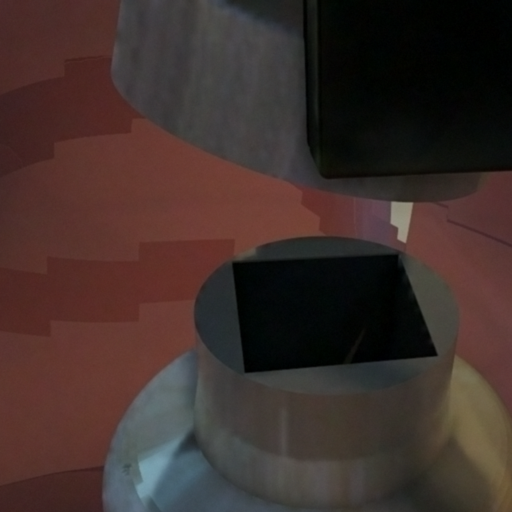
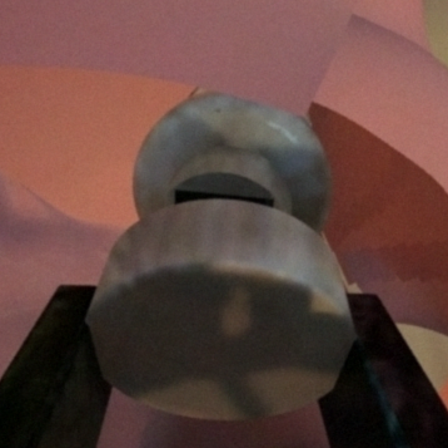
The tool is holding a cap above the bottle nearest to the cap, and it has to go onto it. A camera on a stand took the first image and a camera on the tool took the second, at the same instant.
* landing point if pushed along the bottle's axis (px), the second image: (232, 231)
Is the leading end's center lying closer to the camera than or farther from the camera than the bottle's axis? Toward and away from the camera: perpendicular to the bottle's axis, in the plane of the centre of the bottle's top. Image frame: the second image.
closer
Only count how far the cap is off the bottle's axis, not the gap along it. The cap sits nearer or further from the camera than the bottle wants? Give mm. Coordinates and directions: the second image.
Nearer, 2.4 mm.
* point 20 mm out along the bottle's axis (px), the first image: (335, 150)
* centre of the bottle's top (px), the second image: (221, 238)
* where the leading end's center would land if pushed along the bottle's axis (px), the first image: (308, 295)
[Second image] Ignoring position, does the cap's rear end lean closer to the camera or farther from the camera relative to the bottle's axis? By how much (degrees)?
farther, 13 degrees
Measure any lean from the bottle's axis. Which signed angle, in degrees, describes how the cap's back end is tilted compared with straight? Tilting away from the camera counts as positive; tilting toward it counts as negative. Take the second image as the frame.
+13°
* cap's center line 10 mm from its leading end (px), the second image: (219, 345)
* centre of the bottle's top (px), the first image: (329, 304)
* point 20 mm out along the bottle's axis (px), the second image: (210, 291)
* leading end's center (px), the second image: (222, 293)
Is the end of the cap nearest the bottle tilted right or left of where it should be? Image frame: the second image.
left
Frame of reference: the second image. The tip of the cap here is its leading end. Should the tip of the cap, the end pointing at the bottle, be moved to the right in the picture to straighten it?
Yes
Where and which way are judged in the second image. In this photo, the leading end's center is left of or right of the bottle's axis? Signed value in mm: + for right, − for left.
2.0
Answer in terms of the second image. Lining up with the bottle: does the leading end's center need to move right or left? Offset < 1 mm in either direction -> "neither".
left
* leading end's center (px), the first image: (312, 113)
